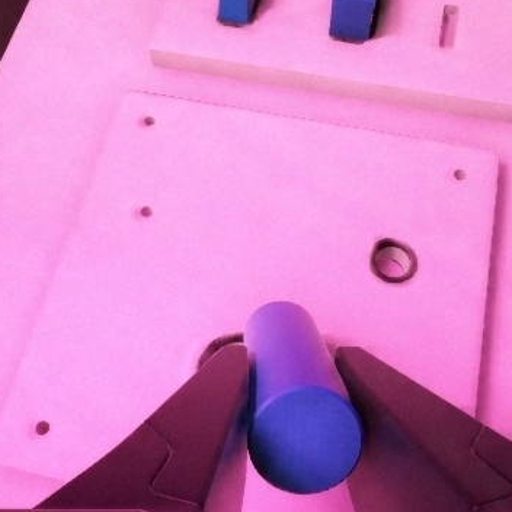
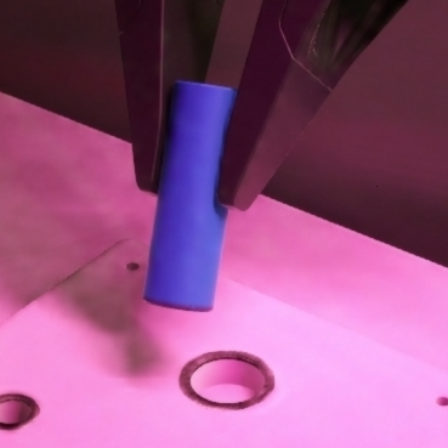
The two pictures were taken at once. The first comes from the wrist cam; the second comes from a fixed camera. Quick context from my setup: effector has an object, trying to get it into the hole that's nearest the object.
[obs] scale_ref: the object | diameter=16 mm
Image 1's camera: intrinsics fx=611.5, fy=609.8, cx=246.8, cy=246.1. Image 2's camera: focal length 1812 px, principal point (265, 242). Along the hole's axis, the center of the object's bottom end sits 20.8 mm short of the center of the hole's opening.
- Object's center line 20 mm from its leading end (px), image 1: (288, 368)

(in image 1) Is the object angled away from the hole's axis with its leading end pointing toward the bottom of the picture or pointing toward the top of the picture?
Up

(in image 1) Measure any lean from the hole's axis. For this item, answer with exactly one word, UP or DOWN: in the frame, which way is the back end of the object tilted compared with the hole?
DOWN
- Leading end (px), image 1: (280, 336)
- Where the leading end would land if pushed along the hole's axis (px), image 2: (178, 379)

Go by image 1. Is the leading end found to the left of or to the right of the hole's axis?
Right

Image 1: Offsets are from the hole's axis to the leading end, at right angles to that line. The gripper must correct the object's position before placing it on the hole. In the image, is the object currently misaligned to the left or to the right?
To the right
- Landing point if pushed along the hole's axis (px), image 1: (281, 357)
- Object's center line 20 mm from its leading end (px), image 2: (190, 217)

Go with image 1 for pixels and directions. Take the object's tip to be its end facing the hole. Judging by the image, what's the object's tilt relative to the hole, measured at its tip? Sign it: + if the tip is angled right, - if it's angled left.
-3.6°
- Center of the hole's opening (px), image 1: (239, 375)

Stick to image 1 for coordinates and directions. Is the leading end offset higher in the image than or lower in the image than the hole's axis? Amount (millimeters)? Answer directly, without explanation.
4.4 mm higher

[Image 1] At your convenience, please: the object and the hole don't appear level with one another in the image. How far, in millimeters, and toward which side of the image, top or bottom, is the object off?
Toward the top, 4.4 mm
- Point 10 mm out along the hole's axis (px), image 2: (227, 344)
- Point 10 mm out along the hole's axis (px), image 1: (236, 367)
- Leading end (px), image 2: (177, 306)
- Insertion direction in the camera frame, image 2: [-0.02, 0.83, 0.56]
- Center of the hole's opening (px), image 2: (227, 379)

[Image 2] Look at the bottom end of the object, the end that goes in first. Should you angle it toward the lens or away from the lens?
away

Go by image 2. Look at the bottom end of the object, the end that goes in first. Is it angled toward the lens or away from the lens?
toward

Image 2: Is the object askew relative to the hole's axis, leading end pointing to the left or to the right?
Left

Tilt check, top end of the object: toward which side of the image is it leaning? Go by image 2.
Right

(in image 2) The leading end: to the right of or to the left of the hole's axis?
Left

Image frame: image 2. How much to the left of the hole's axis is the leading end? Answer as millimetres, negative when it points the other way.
11.2
